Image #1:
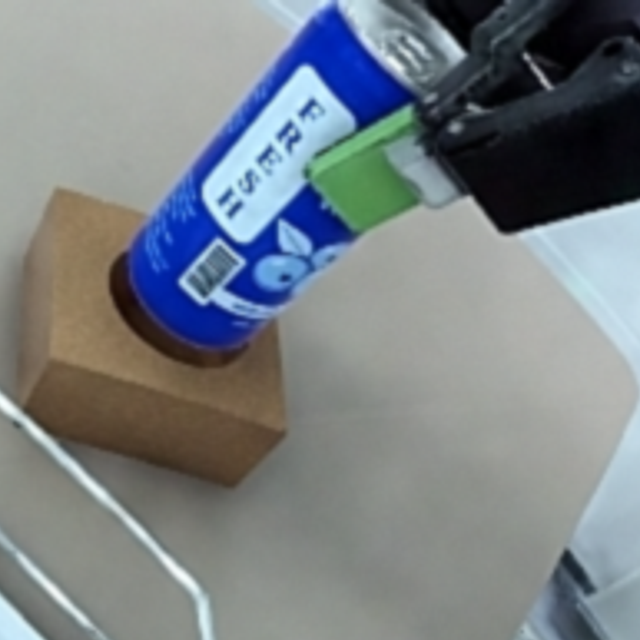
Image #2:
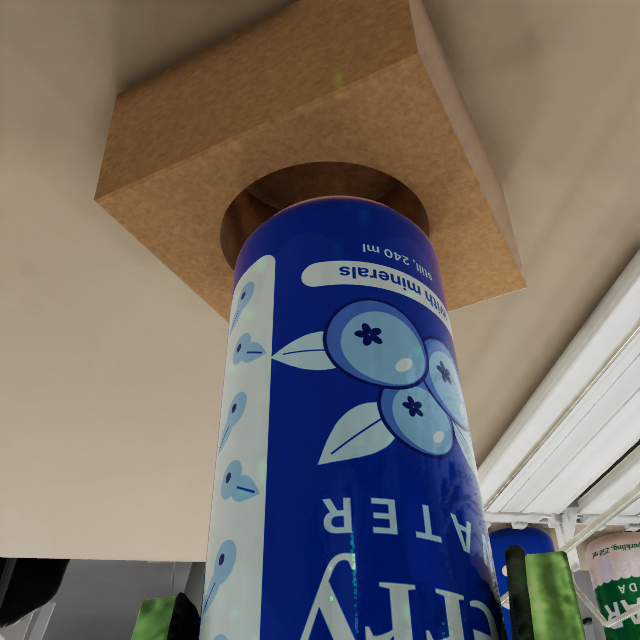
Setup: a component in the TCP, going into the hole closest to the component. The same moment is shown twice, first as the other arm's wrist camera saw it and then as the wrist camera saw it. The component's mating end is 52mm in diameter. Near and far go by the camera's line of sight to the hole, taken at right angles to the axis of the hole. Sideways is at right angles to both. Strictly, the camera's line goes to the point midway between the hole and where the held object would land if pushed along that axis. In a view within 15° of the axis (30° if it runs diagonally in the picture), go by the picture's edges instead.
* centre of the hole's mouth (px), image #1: (180, 304)
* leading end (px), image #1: (186, 293)
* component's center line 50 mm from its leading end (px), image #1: (264, 209)
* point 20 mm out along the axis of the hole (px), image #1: (204, 269)
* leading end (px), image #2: (336, 265)
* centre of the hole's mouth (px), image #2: (324, 241)
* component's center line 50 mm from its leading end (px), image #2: (342, 428)
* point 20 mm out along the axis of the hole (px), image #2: (327, 301)
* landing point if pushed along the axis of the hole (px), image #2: (334, 241)
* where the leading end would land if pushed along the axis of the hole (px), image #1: (177, 307)
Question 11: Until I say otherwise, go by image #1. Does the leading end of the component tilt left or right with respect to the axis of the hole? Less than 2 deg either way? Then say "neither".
left
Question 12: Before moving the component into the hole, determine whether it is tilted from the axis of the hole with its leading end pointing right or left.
left
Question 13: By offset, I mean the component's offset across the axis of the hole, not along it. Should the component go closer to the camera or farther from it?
Farther
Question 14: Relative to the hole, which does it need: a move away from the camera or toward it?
away
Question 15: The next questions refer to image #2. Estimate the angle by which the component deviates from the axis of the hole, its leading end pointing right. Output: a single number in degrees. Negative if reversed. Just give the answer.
0.7
